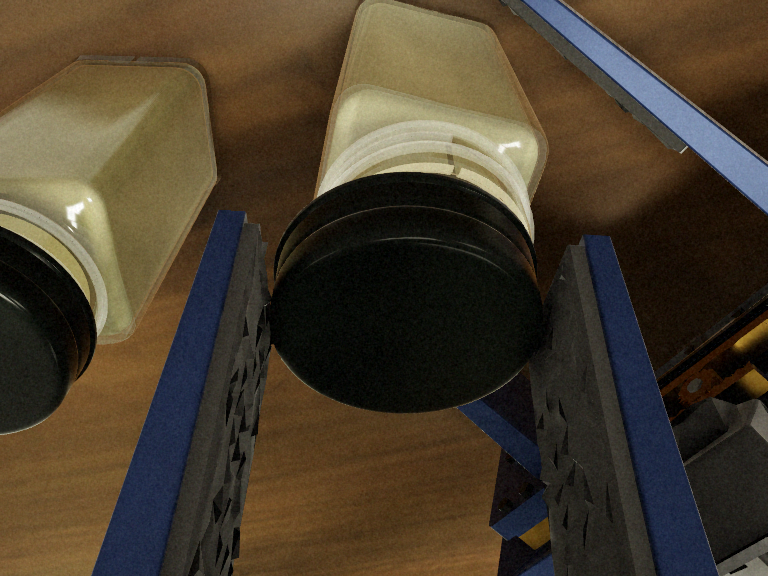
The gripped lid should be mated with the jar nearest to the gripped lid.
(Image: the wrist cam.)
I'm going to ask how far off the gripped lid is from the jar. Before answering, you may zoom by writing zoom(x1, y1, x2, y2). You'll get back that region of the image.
zoom(200, 90, 610, 500)
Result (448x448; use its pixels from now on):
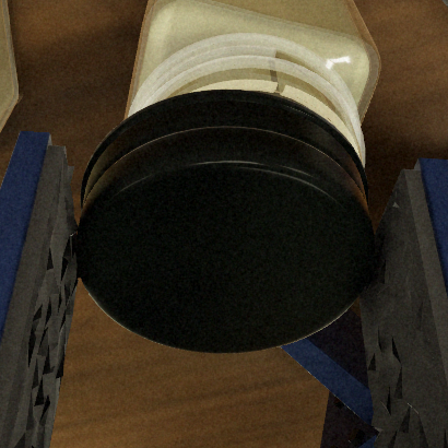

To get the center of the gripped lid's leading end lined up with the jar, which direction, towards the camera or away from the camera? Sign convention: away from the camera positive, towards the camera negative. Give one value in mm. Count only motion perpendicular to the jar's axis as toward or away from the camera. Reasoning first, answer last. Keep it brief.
Leading end at [223, 206], jar at [244, 187]
Gap along the axis ≈ 4.3 mm
Pushed straight on, it lands at [223, 190]
Its miss has a component of 1.9 px away from the camera
Scale that way ≈ 5.61 px/mm
Offset = 1.9 / 5.61 = 0.3 mm
Answer: -0.3

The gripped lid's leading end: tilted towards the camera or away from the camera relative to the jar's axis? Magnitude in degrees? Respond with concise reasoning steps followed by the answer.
Leading end at [223, 206]
10 mm back along its center line: [224, 256]
If it were straight, that would be at [224, 247]
The difference has a component of 10.2 px away from the camera
At about 5.89 px/mm, that's 10.2 / 5.89 = 1.7 mm
Its rear end leans asin(1.7 / 10) = 10° that way, so its leading end points towards the camera
Answer: towards, 10°

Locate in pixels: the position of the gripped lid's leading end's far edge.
[227, 296]

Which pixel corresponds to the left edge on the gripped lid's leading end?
[83, 210]

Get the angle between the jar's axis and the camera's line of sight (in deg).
32°

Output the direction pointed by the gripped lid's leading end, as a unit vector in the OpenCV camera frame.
[0.01, -0.70, 0.71]

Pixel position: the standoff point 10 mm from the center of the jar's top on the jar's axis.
[246, 226]

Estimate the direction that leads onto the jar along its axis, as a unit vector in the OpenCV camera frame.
[0.02, -0.57, 0.82]

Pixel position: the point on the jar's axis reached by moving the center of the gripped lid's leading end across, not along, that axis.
[245, 203]
